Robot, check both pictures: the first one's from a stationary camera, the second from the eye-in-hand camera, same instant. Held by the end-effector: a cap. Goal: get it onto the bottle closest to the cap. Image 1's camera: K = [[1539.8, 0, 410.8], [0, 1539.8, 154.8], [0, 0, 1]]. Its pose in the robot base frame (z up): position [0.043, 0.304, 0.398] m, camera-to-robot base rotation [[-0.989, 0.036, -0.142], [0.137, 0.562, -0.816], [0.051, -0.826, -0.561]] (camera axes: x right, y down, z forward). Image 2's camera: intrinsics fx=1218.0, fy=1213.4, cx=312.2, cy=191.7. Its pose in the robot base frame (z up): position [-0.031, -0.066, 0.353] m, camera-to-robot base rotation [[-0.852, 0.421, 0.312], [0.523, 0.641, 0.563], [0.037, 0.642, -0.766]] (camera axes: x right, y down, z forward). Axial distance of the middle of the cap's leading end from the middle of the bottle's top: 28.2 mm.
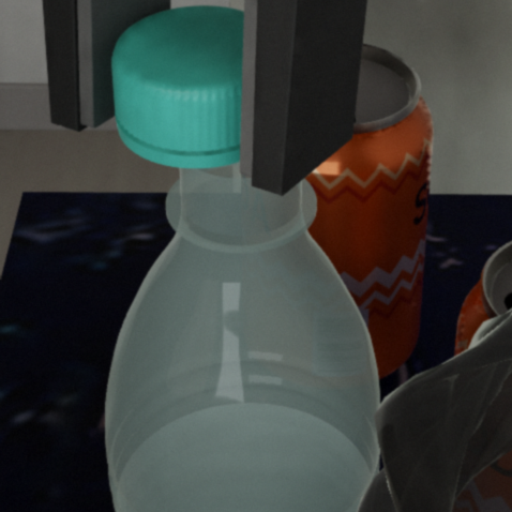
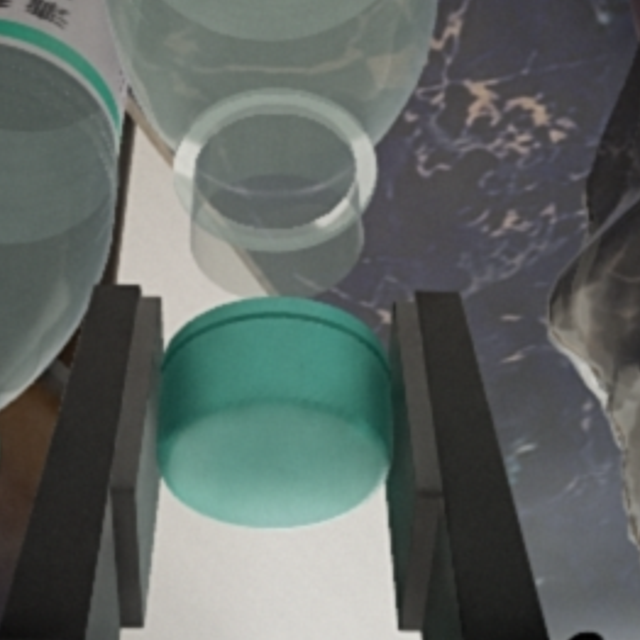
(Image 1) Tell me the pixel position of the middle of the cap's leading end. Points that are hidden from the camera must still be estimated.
x=203, y=118

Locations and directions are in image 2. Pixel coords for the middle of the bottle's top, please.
x=275, y=178

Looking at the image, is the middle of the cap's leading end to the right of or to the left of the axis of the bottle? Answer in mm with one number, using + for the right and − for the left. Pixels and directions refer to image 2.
-0.6

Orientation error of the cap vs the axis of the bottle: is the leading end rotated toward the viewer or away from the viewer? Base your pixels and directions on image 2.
toward

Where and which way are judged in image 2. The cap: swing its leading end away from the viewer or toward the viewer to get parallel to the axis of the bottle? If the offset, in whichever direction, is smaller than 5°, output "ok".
ok

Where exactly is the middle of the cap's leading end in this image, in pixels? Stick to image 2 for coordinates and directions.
x=275, y=373

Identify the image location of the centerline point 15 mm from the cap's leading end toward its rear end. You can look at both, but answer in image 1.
x=197, y=53

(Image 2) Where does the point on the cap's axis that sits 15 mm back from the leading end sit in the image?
x=274, y=459

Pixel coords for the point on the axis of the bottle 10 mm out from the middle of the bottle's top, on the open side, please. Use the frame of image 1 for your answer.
x=241, y=160

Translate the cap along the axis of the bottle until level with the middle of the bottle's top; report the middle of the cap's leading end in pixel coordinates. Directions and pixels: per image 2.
x=273, y=243

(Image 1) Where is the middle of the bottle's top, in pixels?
x=241, y=199

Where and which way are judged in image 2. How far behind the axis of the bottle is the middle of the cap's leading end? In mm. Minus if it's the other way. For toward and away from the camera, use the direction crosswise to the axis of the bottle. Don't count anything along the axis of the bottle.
13.7

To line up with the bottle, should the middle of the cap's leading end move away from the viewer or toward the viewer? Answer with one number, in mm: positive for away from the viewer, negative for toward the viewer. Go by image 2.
-13.7

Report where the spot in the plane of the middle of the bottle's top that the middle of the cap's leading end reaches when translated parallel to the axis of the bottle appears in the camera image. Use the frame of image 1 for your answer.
x=206, y=233

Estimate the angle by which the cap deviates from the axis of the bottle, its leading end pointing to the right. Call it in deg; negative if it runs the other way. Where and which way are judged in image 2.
1

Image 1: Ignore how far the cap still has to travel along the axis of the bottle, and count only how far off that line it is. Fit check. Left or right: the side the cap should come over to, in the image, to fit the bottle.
Right
